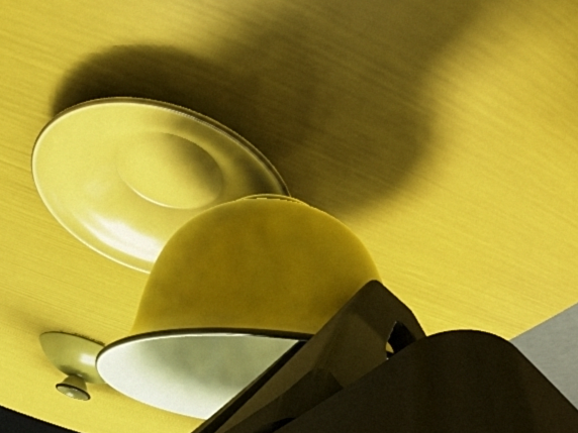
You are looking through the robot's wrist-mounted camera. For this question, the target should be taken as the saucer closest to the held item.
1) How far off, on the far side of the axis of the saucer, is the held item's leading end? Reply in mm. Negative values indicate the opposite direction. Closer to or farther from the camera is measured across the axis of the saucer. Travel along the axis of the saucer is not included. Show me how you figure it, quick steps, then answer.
Leading end at x=271, y=224, saucer at x=156, y=208
Gap along the axis ≈ 4.1 mm
Pushed straight in, it lands at x=272, y=214
Its miss has a component of 24.3 px to the near side
Scale that way ≈ 1.78 px/mm
Offset = 24.3 / 1.78 = 13.7 mm
Answer: -13.7
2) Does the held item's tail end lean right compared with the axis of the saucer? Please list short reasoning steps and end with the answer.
Leading end at x=271, y=224
30 mm back along its center line: x=266, y=308
If it were straight, that would be at x=256, y=305
The difference has a component of 10.2 px right
At about 3.37 px/mm, that's 10.2 / 3.37 = 3.0 mm
Its tail end leans asin(3.0 / 30) = 6° that way, so its leading end points left
Answer: yes
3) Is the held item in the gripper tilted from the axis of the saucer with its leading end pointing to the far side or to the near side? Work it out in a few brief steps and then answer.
Leading end at x=271, y=224
30 mm back along its center line: x=266, y=308
If it were straight, that would be at x=256, y=305
The difference has a component of 1.6 px to the far side
At about 1.63 px/mm, that's 1.6 / 1.63 = 1.0 mm
Its tail end leans asin(1.0 / 30) = 2° that way, so its leading end points to the near side
Answer: near side
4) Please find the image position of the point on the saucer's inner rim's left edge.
x=36, y=175
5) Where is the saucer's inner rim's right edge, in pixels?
x=283, y=242
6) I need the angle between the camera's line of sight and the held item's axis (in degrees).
56
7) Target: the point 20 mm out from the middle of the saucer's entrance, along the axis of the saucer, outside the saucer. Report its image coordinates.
x=140, y=256
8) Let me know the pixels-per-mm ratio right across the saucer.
2.8
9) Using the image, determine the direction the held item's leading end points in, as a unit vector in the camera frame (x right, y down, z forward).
[0.01, -0.83, 0.55]
